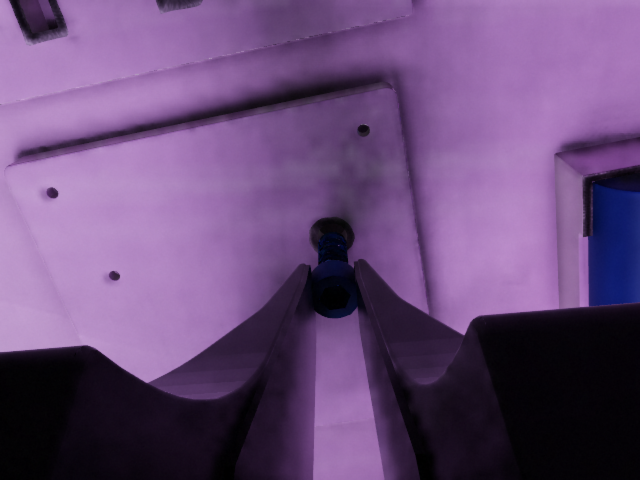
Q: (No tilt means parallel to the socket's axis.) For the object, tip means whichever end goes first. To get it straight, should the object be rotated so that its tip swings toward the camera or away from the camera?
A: Away from the camera
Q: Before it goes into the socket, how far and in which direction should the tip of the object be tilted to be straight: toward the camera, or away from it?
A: 2° away from the camera
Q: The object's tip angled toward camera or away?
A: toward
